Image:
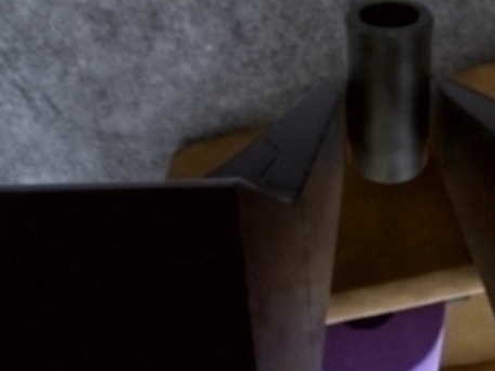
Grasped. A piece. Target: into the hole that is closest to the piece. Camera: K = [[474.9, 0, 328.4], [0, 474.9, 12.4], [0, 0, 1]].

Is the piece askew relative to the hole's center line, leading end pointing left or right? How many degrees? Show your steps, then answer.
Leading end at (386, 156)
30 mm back along its center line: (388, 40)
If it were straight, that would be at (391, 47)
The difference has a component of 2.4 px left
At about 5.01 px/mm, that's 2.4 / 5.01 = 0.5 mm
Its tail end leans asin(0.5 / 30) = 1° that way, so its leading end points right
Answer: Right, 1 degree

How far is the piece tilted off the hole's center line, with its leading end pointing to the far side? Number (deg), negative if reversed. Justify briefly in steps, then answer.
Leading end at (386, 156)
30 mm back along its center line: (388, 40)
If it were straight, that would be at (391, 47)
The difference has a component of 7.3 px to the far side
At about 2.72 px/mm, that's 7.3 / 2.72 = 2.7 mm
Its tail end leans asin(2.7 / 30) = 5° that way, so its leading end points to the near side
Answer: -5

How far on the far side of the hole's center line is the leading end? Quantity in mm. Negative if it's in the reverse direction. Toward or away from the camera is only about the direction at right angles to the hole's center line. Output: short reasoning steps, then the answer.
Leading end at (386, 156), hole at (361, 289)
Gap along the axis ≈ 56.3 mm
Pushed straight in, it lands at (381, 297)
Its miss has a component of 6.9 px to the near side
Scale that way ≈ 3.45 px/mm
Offset = 6.9 / 3.45 = 2.0 mm
Answer: -2.0

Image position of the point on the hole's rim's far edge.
(363, 254)

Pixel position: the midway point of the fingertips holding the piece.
(379, 102)

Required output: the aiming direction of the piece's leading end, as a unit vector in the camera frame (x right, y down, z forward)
[0.04, 0.91, 0.41]

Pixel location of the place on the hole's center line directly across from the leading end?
(362, 148)

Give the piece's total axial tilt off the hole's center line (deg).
5 degrees
